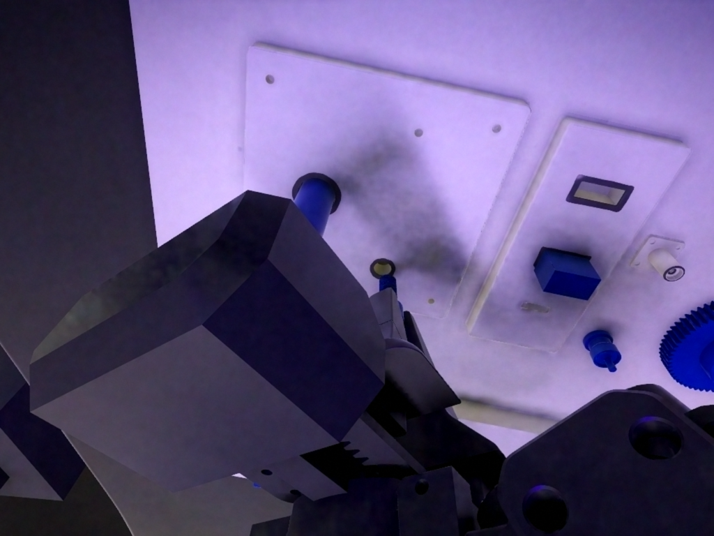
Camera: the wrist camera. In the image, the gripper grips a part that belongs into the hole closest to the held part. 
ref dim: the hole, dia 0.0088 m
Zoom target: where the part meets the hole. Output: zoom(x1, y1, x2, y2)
zoom(330, 230, 430, 330)
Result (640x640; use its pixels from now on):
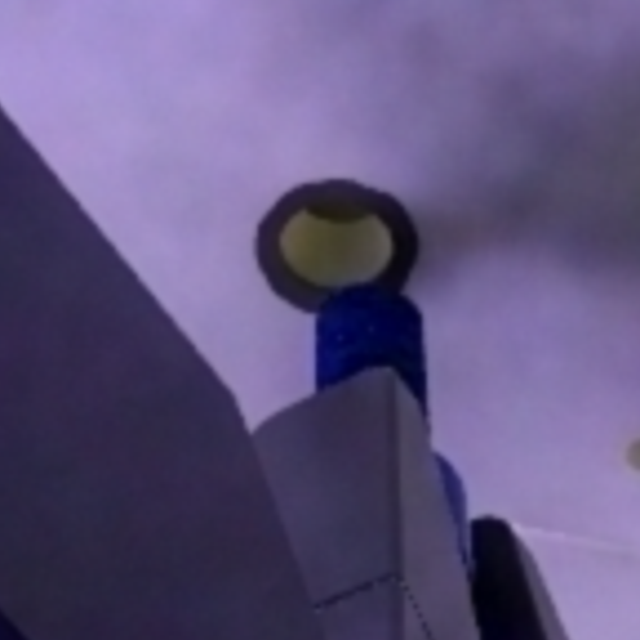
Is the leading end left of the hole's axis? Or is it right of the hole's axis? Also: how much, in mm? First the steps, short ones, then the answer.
Leading end at [368, 322], hole at [335, 248]
Gap along the axis ≈ 5.4 mm
Pushed straight in, it lands at [371, 280]
Its miss has a component of 37.1 px right
Scale that way ≈ 12.82 px/mm
Offset = 37.1 / 12.82 = 2.9 mm
So: 2.9 mm right
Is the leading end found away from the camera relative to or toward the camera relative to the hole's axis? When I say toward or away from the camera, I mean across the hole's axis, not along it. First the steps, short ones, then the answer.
Leading end at [368, 322], hole at [335, 248]
Gap along the axis ≈ 5.4 mm
Pushed straight in, it lands at [371, 280]
Its miss has a component of 29.3 px away from the camera
Scale that way ≈ 10.48 px/mm
Offset = 29.3 / 10.48 = 2.8 mm
So: away
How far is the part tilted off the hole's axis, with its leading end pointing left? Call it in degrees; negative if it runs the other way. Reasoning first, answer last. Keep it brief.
Leading end at [368, 322]
10 mm back along its center line: [371, 406]
If it were straight, that would be at [364, 403]
The difference has a component of 7.3 px right
At about 13.61 px/mm, that's 7.3 / 13.61 = 0.5 mm
Its rear end leans asin(0.5 / 10) = 3° that way, so its leading end points left
So: 3
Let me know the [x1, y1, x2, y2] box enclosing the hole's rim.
[279, 202, 393, 294]
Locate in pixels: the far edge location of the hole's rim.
[333, 294]
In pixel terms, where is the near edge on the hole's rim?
[338, 201]
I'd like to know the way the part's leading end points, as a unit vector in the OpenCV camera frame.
[0.04, -0.59, 0.80]
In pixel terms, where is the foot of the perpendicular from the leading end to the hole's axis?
[333, 290]
